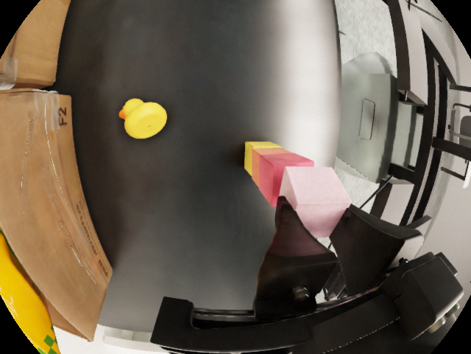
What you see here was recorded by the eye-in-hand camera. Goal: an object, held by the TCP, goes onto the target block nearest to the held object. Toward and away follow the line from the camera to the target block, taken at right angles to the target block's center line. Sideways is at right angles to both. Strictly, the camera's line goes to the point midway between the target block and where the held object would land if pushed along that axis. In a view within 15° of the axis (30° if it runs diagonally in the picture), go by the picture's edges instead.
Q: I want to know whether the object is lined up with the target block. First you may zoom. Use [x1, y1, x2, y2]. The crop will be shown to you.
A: [230, 120, 370, 260]
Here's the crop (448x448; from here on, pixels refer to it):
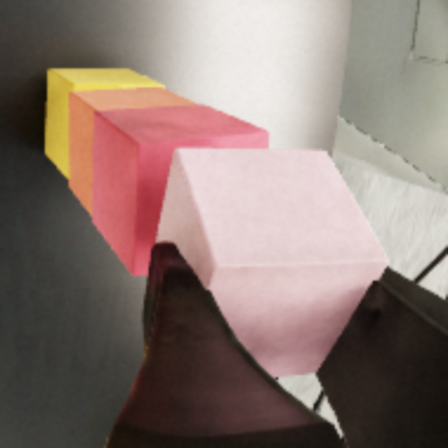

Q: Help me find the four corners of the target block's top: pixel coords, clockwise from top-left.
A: (138, 140), (272, 130), (255, 258), (131, 279)

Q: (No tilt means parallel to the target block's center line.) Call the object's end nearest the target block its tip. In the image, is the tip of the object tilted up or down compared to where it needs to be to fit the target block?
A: up

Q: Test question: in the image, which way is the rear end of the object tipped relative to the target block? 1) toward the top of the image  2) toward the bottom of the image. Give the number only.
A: 2

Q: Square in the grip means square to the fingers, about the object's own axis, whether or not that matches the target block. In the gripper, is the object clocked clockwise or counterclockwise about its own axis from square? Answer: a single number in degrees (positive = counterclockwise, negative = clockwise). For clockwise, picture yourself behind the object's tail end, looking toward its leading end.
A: 0

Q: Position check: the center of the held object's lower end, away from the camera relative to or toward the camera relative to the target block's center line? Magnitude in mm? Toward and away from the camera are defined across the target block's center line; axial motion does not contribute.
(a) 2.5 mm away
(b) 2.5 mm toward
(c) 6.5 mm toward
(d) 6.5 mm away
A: b

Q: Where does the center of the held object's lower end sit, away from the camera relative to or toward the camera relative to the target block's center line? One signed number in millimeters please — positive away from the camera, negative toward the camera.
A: -2.5

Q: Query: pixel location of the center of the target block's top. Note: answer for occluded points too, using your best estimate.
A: (204, 205)

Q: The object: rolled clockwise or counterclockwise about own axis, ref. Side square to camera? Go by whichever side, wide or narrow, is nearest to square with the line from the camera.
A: Clockwise

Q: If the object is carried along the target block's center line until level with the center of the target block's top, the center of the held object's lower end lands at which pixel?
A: (206, 188)

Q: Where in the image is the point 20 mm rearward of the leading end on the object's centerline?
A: (260, 276)
